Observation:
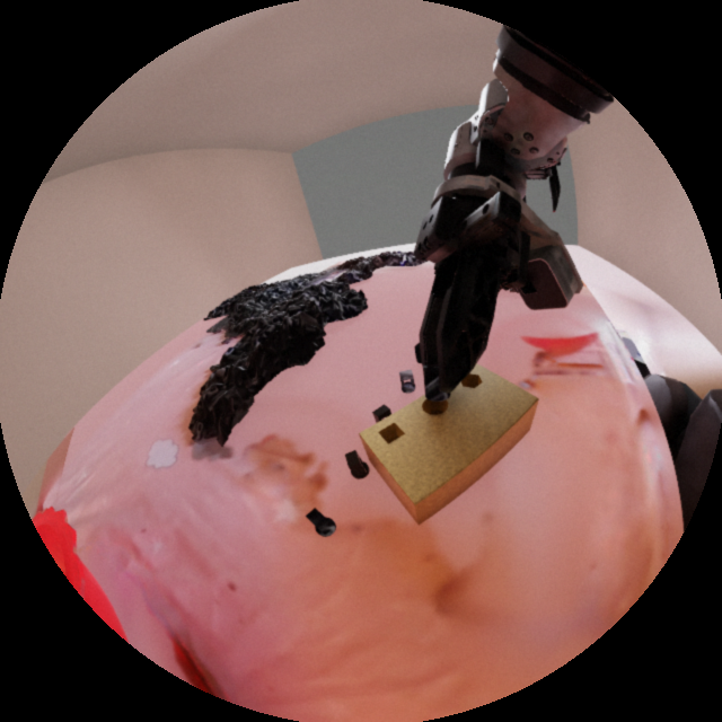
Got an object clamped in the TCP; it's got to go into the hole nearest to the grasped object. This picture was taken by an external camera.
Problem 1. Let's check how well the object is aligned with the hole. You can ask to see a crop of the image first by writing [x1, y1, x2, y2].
[360, 330, 480, 450]
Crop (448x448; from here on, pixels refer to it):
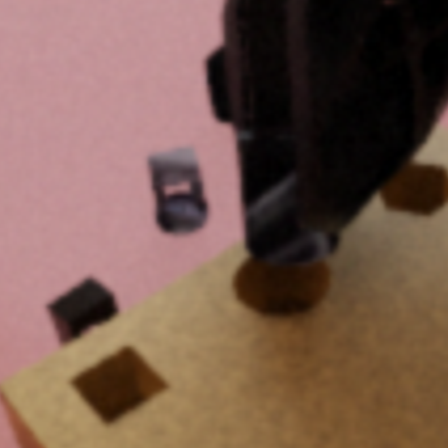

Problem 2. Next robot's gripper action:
Tilt the object's back end 28 degrees towards the camera, pivoting on its lower end. Shift the object 2.0 mm left and 1.1 mm towards the camera. Then push it straight in.

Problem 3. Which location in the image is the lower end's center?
(294, 261)

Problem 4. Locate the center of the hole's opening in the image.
(282, 279)

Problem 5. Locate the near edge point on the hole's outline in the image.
(284, 316)

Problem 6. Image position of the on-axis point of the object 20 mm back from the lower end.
(284, 131)

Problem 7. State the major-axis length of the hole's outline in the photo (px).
98 px

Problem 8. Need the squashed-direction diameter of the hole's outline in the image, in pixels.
69 px

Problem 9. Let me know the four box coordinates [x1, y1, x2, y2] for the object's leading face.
[251, 249, 336, 273]

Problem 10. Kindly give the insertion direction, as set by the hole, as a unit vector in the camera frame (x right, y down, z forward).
[0.24, 0.82, 0.53]

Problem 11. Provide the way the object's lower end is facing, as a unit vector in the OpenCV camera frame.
[0.12, 0.99, 0.08]

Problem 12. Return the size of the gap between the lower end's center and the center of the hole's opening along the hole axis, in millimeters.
2.7 mm

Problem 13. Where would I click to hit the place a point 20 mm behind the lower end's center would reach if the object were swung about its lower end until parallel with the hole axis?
(286, 157)

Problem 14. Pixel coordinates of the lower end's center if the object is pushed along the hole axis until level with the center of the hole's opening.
(294, 273)
